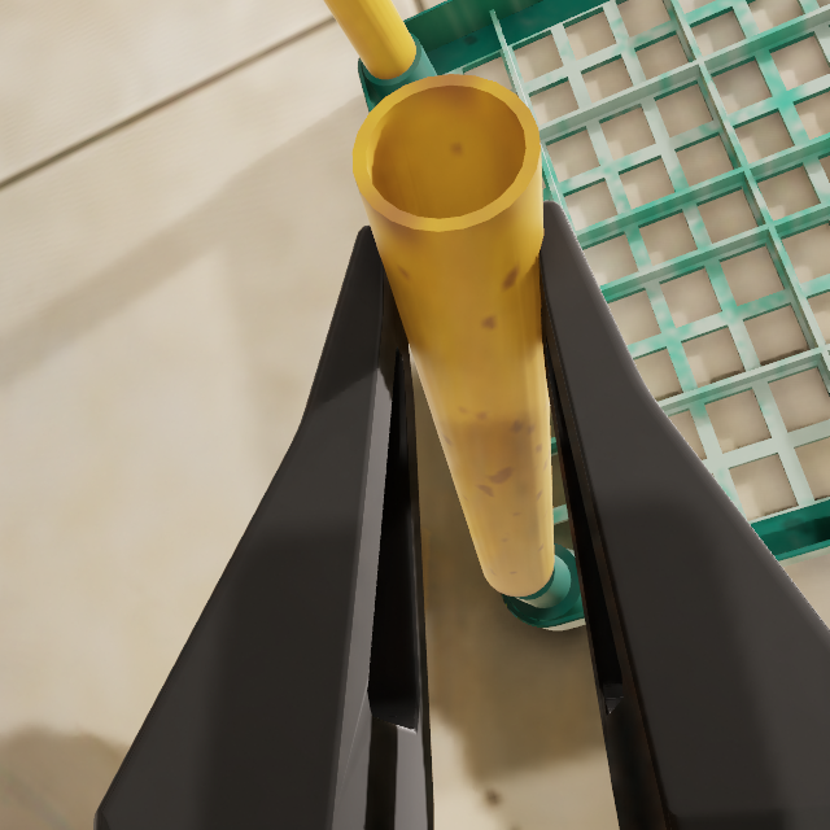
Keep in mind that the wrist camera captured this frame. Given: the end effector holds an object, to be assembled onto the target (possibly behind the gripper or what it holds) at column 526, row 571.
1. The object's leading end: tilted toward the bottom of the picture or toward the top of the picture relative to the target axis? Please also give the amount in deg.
Down, 6°
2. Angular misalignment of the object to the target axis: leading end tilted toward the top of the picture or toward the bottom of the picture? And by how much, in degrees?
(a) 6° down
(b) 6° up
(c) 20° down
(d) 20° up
a
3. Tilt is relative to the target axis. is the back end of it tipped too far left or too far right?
right
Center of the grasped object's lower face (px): x=517, y=560
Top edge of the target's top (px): x=526, y=543
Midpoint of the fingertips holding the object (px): x=462, y=234
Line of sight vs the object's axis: 14°
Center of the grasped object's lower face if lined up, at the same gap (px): x=518, y=567
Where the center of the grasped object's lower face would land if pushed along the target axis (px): x=525, y=565
